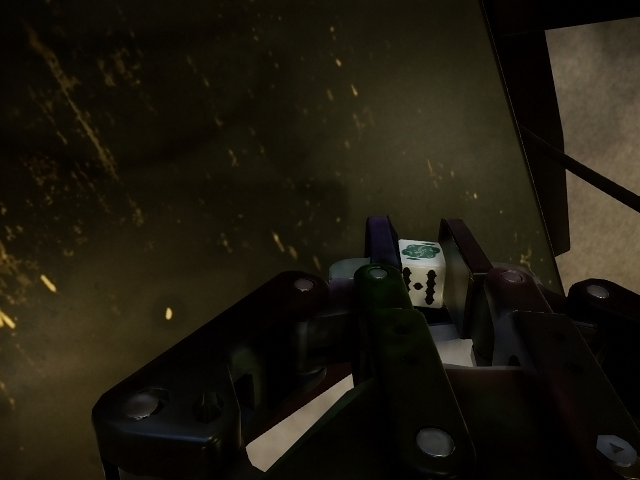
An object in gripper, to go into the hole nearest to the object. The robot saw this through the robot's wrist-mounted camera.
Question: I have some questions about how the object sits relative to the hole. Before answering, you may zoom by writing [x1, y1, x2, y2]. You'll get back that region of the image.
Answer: [360, 230, 480, 350]
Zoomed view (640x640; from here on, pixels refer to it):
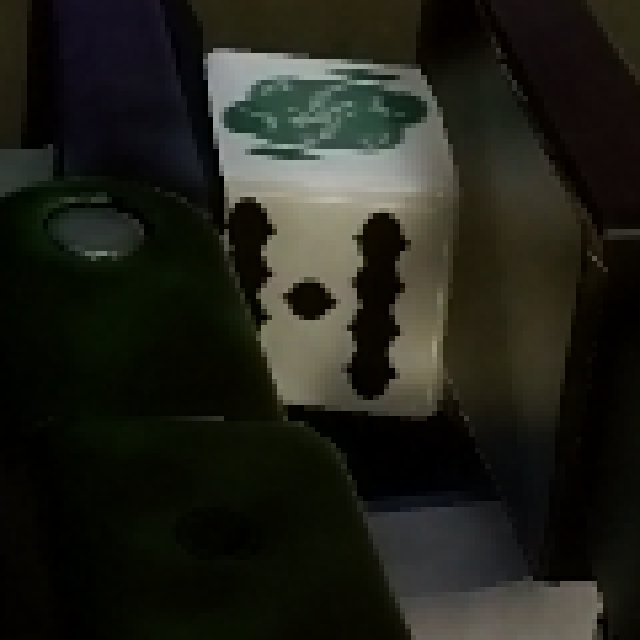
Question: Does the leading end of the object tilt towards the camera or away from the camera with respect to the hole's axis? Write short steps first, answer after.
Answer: If it were straight, the object would be seen about 68° from end-on
It's seen about 57° from end-on
Its back end leans 68 - 57 = 11° towards the camera, so its leading end points away from the camera
Answer: away
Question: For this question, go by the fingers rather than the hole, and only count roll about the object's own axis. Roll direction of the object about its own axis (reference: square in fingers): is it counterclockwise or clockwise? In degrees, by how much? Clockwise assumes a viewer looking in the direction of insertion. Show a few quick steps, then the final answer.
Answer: Across its leading end, its midline runs from (178, 327) to (440, 355)
Square in the fingers, that would run from (179, 341) to (437, 341)
So it's rolled about 11° clockwise
Answer: clockwise, 11°
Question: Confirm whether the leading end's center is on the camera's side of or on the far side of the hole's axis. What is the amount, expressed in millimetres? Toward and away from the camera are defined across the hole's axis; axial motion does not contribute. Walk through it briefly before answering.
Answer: Leading end at (308, 341), hole at (298, 439)
Gap along the axis ≈ 4.6 mm
Pushed straight in, it lands at (303, 409)
Its miss has a component of 30.5 px away from the camera
Scale that way ≈ 6.71 px/mm
Offset = 30.5 / 6.71 = 4.5 mm
Answer: far side, 4.5 mm
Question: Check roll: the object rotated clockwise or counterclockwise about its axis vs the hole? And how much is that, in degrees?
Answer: clockwise, 26°
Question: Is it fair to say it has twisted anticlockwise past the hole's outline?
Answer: No
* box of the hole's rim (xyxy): [116, 371, 494, 516]
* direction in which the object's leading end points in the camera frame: [0.01, 0.89, 0.46]
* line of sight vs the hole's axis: 66°
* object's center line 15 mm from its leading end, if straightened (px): (323, 110)
